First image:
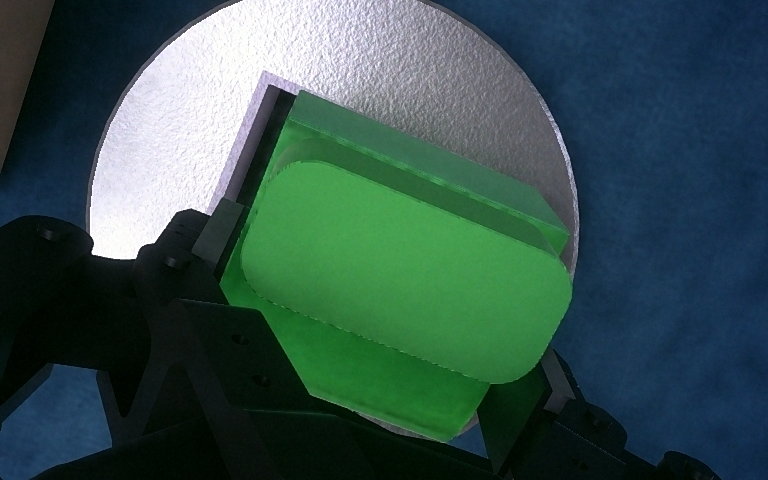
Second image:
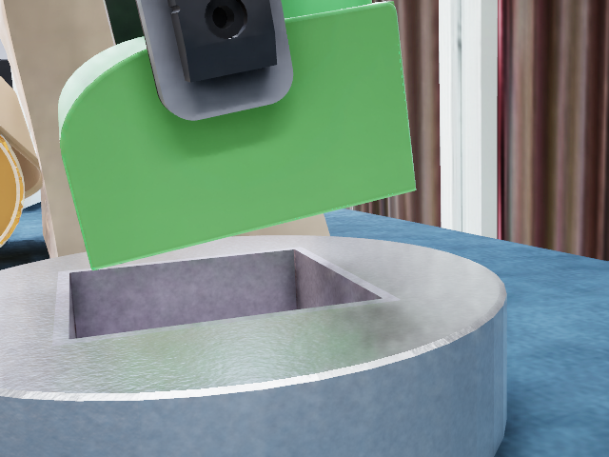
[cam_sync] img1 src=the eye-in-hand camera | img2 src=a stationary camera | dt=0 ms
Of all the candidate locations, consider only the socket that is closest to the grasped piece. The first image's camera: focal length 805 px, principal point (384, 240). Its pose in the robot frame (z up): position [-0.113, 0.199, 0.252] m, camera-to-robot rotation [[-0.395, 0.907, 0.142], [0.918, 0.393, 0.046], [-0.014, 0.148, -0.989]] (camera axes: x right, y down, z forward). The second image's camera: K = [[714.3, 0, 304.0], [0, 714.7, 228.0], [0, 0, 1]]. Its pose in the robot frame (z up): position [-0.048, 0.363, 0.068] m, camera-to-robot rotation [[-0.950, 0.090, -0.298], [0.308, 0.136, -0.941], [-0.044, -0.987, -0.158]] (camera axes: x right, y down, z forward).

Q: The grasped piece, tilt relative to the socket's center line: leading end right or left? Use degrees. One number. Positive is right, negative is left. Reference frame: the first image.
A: -2
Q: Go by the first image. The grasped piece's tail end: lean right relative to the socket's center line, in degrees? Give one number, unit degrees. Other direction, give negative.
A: +2
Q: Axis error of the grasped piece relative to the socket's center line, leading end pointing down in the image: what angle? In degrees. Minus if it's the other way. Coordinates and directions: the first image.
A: -10
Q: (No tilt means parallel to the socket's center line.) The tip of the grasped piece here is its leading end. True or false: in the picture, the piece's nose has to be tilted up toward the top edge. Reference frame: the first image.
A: False
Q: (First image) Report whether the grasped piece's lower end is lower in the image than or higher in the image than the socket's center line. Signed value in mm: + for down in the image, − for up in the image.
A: +1
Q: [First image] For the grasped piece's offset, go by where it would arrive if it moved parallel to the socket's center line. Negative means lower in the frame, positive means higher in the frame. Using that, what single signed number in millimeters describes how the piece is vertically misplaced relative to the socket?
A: -1 mm
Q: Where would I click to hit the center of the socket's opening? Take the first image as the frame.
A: (331, 235)
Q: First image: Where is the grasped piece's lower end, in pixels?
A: (370, 251)
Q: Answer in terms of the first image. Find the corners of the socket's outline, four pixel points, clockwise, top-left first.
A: (268, 83), (481, 176), (390, 379), (184, 293)
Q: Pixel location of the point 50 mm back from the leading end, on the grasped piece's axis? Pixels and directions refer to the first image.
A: (374, 339)
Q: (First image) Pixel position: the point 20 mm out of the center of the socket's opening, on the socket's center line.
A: (325, 246)
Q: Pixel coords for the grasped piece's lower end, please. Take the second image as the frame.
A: (227, 194)
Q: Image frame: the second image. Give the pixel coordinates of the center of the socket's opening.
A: (207, 284)
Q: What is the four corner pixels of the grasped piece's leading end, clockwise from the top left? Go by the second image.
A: (79, 197), (311, 146), (417, 191), (91, 272)
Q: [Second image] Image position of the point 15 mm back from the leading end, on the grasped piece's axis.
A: (214, 128)
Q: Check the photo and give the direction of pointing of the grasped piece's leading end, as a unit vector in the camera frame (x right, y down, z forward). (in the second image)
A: [0.15, 0.94, 0.30]
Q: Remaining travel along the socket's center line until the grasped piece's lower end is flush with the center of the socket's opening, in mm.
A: 22 mm
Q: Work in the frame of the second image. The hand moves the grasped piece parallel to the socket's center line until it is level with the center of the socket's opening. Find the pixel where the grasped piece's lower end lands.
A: (233, 292)
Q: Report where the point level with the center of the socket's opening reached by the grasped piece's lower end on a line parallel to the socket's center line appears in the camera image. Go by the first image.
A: (373, 238)
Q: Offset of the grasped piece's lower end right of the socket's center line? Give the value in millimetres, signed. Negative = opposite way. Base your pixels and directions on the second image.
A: +6
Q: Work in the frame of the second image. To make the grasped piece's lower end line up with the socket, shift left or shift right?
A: Left
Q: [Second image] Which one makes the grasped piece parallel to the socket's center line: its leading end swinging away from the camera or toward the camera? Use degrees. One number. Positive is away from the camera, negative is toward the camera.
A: -8
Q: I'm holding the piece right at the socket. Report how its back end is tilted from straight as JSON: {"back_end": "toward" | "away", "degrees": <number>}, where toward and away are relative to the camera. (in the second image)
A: {"back_end": "toward", "degrees": 8}
